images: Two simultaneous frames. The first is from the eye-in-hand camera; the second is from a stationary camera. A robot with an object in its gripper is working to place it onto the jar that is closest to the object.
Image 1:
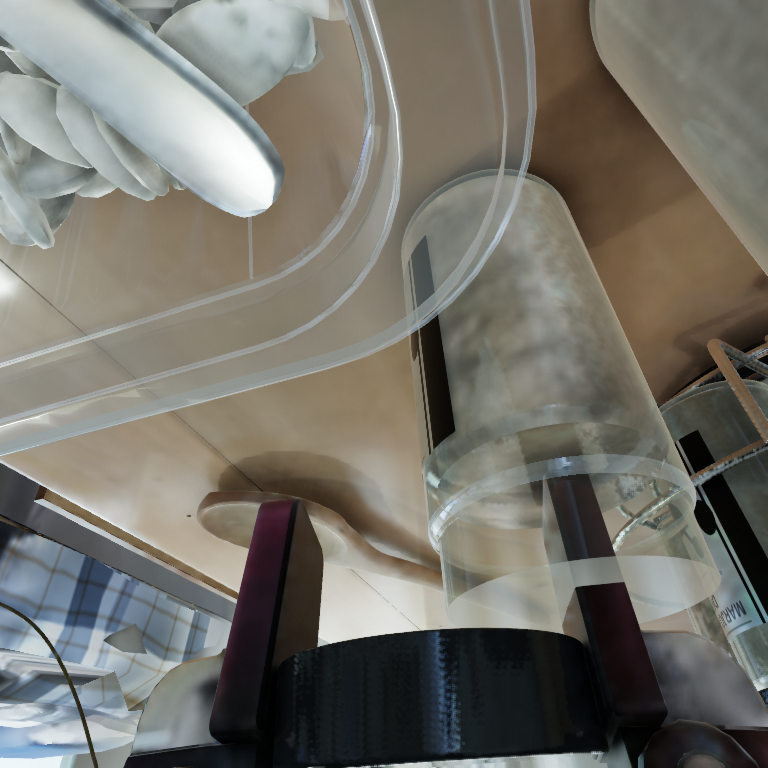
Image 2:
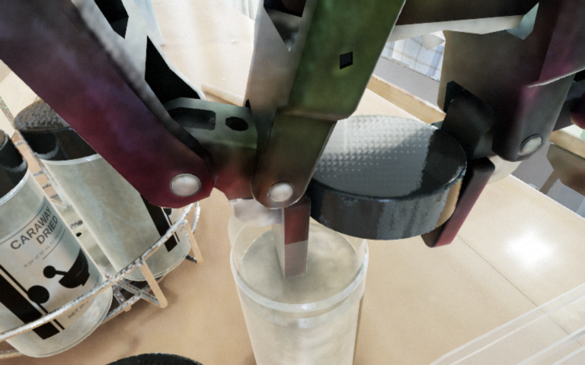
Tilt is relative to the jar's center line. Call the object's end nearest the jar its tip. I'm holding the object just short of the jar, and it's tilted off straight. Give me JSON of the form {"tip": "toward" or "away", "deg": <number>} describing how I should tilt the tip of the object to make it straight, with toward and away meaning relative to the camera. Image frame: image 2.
{"tip": "away", "deg": 2}
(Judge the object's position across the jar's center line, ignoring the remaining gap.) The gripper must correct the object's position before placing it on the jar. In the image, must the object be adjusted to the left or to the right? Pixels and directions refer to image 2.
To the left
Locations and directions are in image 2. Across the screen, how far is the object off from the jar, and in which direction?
21.2 mm to the right
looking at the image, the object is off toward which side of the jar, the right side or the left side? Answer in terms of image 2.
the right side
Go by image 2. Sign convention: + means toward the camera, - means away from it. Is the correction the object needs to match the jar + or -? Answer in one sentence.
The correction is +.
